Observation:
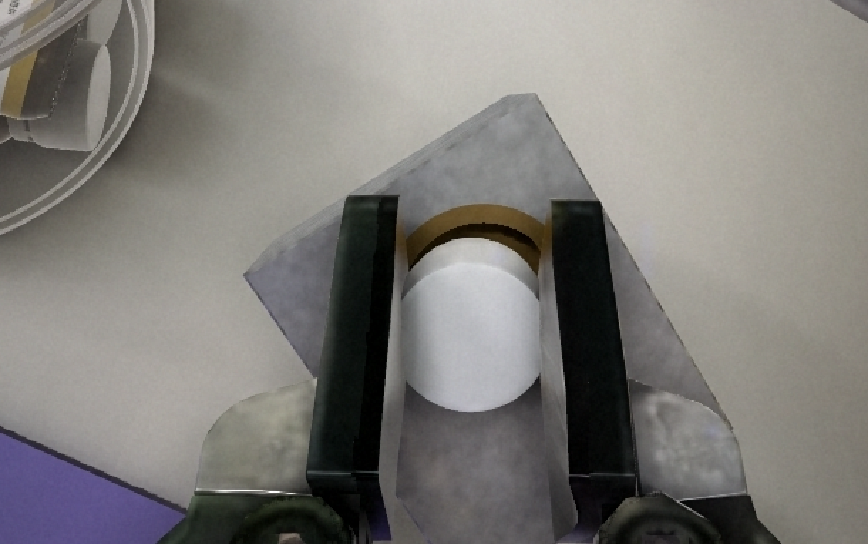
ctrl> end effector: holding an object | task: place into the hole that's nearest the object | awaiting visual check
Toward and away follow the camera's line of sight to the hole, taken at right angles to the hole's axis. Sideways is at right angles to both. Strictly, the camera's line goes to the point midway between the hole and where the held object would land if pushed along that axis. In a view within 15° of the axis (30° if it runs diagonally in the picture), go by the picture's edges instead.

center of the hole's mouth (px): (482, 302)
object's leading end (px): (472, 304)
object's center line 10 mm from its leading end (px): (471, 329)
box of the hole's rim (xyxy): [401, 223, 560, 379]
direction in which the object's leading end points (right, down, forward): [0.01, -0.22, 0.97]
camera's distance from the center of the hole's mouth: 11.9 cm
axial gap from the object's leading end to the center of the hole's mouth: 2.5 mm
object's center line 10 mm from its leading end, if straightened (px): (480, 322)
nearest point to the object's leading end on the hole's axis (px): (483, 306)
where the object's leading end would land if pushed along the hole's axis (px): (470, 300)

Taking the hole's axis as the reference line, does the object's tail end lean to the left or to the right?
left

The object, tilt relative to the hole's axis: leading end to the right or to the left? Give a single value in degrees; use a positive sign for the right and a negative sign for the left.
+8.8

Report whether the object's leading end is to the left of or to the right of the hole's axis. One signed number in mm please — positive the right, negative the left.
-1.4

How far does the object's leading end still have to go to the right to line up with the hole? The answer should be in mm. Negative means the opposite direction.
+1.4

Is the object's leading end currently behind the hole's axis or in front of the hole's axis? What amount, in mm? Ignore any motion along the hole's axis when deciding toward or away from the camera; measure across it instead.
in front, 1.1 mm

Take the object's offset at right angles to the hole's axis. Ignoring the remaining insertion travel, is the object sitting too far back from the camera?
No.

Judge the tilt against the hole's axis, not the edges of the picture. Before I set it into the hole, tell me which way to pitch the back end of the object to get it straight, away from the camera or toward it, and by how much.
Toward the camera by 2.6°

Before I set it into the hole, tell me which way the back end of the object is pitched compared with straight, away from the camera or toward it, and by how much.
Away from the camera by 2.6°
